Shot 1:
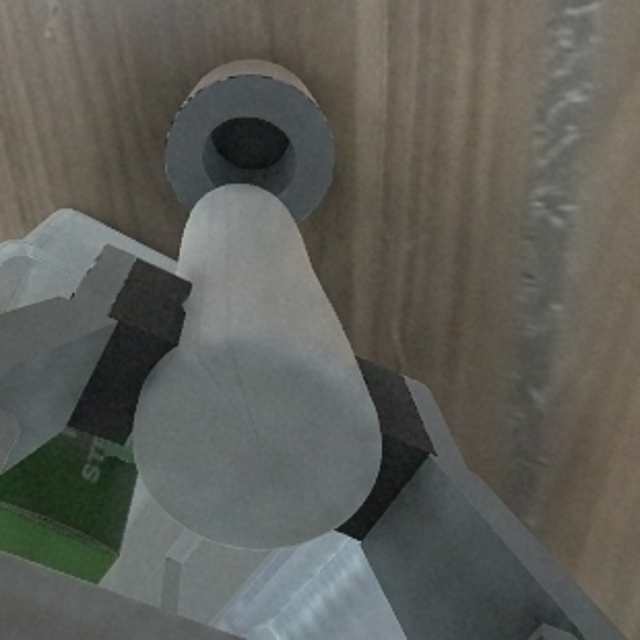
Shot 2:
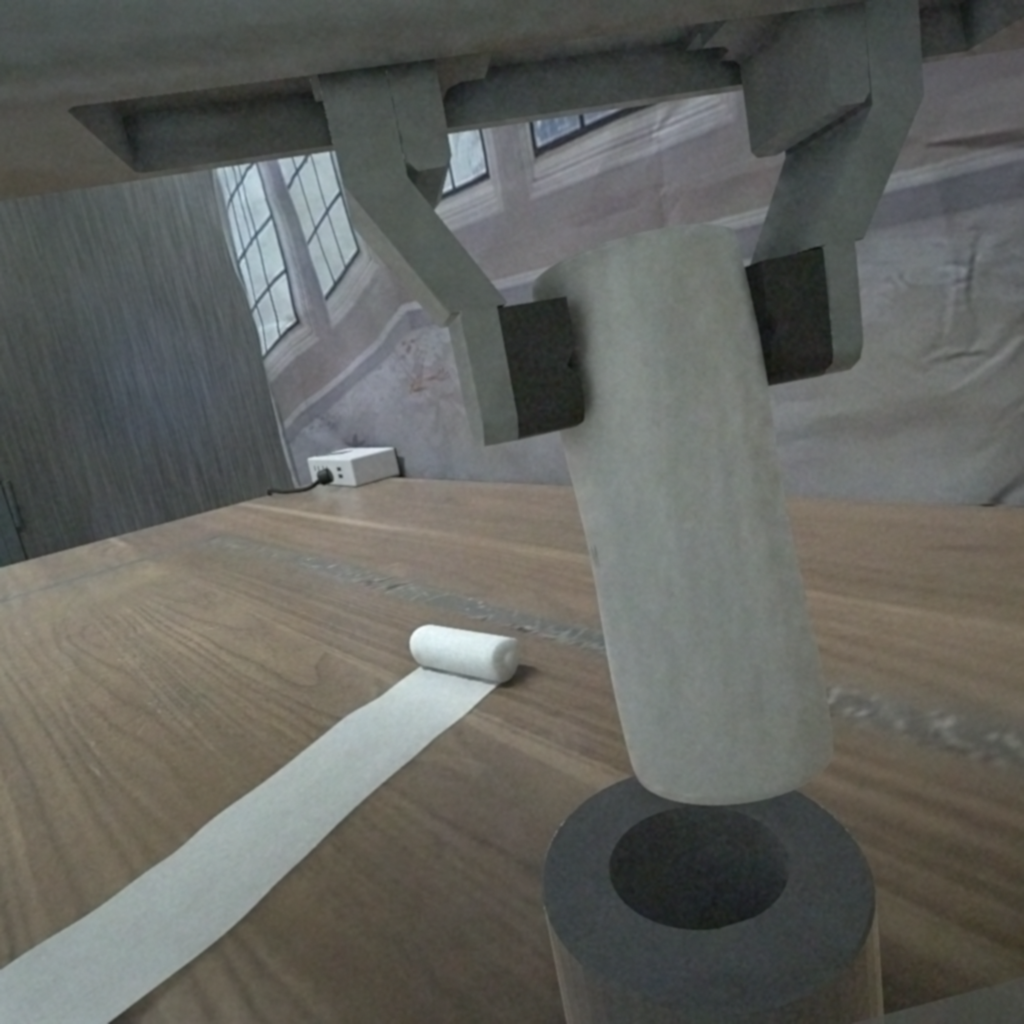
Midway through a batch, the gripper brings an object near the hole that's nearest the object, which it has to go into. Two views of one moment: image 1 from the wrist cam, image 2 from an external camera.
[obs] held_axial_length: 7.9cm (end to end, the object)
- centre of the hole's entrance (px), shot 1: [249, 160]
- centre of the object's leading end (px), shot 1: [241, 231]
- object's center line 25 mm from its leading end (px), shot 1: [244, 267]
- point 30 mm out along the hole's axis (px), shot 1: [248, 195]
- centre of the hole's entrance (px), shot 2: [696, 861]
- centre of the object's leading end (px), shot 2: [731, 758]
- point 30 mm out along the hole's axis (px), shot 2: [677, 715]
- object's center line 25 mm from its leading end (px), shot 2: [700, 606]
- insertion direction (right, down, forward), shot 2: [0.17, 0.96, 0.22]
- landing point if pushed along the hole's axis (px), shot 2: [747, 903]
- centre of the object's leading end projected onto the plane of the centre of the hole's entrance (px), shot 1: [243, 193]
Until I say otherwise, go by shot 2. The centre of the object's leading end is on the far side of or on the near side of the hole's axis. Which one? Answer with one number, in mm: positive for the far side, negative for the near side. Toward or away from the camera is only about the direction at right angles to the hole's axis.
-10
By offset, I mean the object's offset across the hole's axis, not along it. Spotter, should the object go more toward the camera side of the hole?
No
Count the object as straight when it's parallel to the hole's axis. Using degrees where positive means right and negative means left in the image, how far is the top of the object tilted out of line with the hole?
-4.1°
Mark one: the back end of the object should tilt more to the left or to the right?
right
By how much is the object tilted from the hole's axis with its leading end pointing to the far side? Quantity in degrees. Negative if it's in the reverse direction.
-7.8
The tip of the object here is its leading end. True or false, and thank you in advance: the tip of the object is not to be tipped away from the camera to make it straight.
False
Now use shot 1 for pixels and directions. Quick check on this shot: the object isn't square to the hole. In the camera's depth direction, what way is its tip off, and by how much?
Away from the camera, 8.4°
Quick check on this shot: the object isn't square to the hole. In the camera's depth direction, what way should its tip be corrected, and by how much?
Toward the camera, 8.4°
